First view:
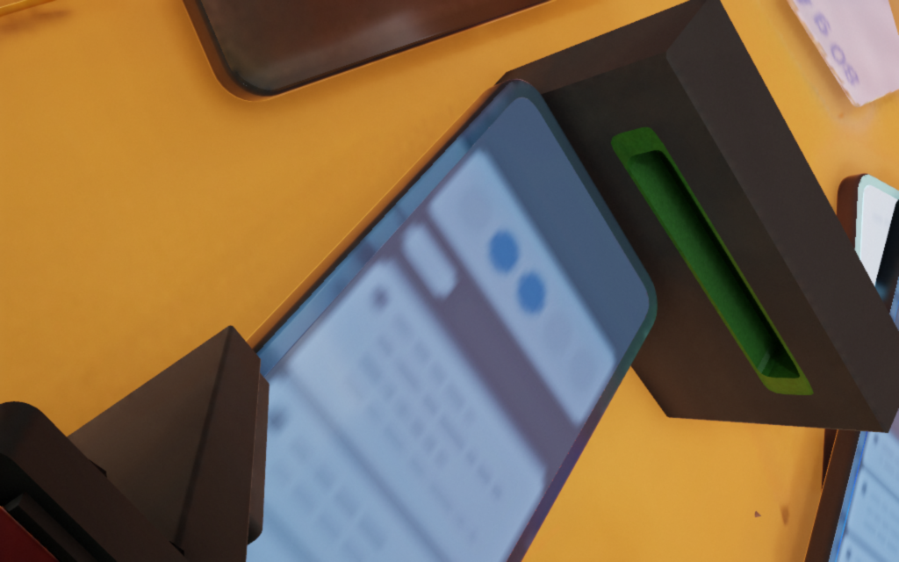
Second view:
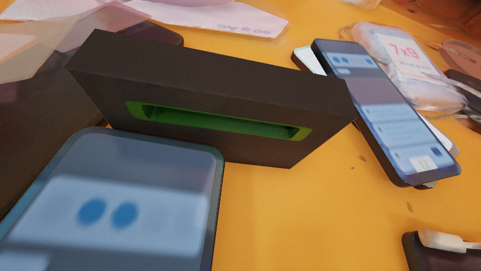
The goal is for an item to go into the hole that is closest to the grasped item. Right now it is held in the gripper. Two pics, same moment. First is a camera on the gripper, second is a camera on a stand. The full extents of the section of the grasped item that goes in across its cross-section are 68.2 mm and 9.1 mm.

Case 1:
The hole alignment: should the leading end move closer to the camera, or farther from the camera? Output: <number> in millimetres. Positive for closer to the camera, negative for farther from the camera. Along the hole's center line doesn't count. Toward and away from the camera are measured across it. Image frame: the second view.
21

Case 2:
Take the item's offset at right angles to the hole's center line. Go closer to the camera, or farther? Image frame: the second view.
Closer.

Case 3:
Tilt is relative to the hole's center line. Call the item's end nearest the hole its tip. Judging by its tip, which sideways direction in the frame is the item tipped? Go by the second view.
Right

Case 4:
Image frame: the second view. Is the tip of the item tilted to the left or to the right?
The tip is tilted to the right.

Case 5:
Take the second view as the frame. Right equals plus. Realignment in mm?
28 mm

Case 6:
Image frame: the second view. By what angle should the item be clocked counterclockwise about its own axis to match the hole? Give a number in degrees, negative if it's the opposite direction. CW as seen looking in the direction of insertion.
1

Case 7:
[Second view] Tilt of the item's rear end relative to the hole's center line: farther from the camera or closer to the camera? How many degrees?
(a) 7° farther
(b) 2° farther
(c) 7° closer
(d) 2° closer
c
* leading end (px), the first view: [586, 193]
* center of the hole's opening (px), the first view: [716, 272]
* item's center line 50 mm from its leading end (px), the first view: [481, 338]
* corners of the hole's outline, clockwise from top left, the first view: [622, 157], [662, 148], [803, 378], [762, 377]
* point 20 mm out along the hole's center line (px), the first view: [678, 334]
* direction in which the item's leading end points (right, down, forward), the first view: [0.50, -0.63, 0.59]
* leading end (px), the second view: [159, 140]
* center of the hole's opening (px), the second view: [224, 123]
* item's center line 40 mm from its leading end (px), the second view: [121, 229]
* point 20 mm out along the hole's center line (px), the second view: [220, 164]
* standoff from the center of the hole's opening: 4 mm
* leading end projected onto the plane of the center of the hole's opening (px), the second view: [161, 132]
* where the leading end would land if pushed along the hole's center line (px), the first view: [595, 181]

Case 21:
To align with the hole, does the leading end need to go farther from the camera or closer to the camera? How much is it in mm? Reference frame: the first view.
farther, 4 mm

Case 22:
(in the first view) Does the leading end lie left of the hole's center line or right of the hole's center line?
left

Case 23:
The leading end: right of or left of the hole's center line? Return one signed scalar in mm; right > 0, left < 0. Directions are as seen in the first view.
-35
